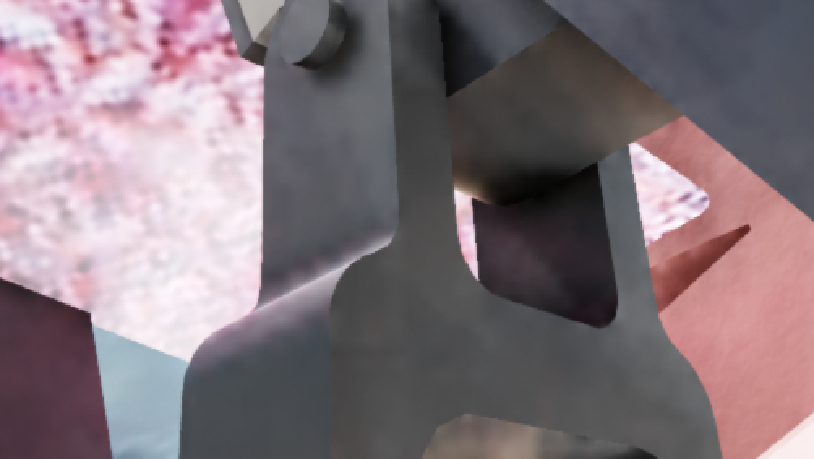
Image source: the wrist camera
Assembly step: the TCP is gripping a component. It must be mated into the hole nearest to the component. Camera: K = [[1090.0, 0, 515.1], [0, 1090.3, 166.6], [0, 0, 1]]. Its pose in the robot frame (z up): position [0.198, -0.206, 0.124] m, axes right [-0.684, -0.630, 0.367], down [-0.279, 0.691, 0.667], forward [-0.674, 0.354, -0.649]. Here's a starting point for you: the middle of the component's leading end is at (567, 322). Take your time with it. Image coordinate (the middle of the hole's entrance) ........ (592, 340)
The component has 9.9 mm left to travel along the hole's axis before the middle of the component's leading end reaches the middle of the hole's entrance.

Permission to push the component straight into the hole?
No. Swing the component's back end 9 deg down in the image and 10 deg closer to the camera, pivoting on its leading end. Shift the component 1 mm down in the image and 3 mm farther from the camera. Then push it straight in.
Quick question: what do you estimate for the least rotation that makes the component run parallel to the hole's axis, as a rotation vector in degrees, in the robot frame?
[0, -13, 1]
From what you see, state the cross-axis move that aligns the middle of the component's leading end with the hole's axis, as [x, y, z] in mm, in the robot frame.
[0.1, 3.1, -1.8]
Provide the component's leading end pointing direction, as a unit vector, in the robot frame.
[-0.97, 0.03, 0.23]
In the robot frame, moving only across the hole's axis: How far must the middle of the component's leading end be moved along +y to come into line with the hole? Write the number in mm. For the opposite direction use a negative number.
3
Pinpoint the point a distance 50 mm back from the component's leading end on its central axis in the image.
(253, 158)
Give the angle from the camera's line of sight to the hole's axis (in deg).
40 deg
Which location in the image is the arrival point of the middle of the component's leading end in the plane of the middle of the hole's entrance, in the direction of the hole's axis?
(612, 335)
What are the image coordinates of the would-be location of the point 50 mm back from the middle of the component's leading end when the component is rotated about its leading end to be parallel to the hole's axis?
(262, 230)
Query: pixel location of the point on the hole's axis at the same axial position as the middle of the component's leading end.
(547, 327)
